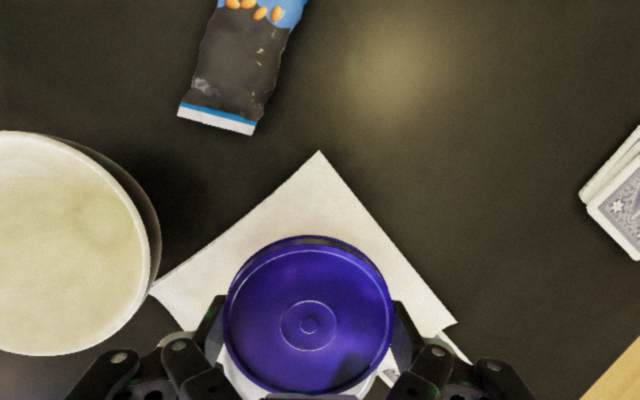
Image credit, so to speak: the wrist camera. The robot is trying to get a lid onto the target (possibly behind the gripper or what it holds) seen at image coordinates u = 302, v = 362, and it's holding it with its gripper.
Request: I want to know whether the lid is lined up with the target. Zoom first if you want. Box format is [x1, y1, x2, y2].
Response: [160, 60, 500, 400]
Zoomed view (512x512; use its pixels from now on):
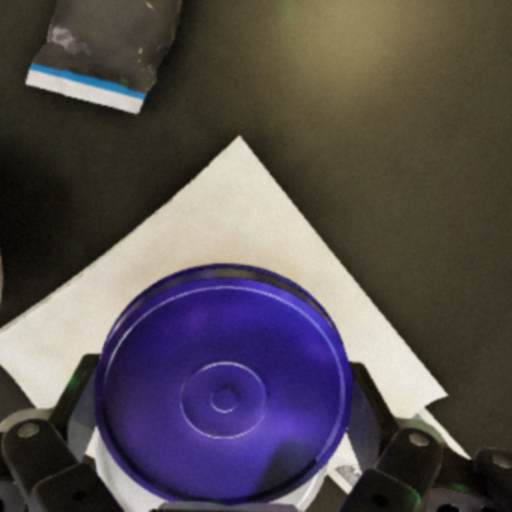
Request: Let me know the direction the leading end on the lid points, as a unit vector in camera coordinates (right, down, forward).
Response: [-0.04, -0.20, 0.98]
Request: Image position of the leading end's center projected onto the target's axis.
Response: (214, 457)
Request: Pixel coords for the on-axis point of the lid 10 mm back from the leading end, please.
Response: (224, 398)
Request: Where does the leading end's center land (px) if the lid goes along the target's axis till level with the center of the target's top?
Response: (224, 379)
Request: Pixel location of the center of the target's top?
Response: (214, 455)
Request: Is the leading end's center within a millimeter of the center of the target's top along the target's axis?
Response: Yes
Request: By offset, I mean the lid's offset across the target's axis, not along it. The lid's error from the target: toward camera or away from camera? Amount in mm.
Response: Toward camera, 31 mm.
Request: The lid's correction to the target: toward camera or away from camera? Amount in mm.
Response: Away from camera, 31 mm.
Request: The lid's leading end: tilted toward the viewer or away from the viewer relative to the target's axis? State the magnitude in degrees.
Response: 0°
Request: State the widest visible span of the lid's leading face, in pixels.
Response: 248 px
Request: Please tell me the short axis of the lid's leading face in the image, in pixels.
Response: 223 px
